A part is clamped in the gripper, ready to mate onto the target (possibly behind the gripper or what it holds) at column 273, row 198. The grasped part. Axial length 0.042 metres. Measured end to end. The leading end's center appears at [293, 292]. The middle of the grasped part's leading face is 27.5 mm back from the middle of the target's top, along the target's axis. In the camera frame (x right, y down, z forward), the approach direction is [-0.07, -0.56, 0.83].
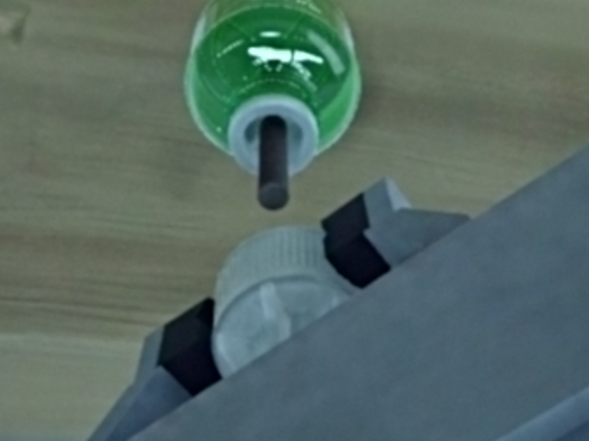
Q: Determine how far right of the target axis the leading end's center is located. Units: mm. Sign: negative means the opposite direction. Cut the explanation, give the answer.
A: 3.7
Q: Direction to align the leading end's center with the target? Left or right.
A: Left
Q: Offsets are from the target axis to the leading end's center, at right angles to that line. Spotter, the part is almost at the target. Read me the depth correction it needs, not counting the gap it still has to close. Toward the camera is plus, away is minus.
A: +2.9 mm
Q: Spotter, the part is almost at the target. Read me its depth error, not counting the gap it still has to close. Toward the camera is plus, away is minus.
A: -2.9 mm
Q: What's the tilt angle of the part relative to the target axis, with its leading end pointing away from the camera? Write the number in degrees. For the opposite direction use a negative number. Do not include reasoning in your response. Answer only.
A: 9.0
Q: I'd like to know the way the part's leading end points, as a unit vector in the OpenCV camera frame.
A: [-0.08, -0.42, 0.91]
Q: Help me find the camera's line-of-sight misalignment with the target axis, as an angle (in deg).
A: 33.9
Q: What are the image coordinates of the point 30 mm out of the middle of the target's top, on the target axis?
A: [273, 289]
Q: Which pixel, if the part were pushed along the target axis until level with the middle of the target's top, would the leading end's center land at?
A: [290, 209]
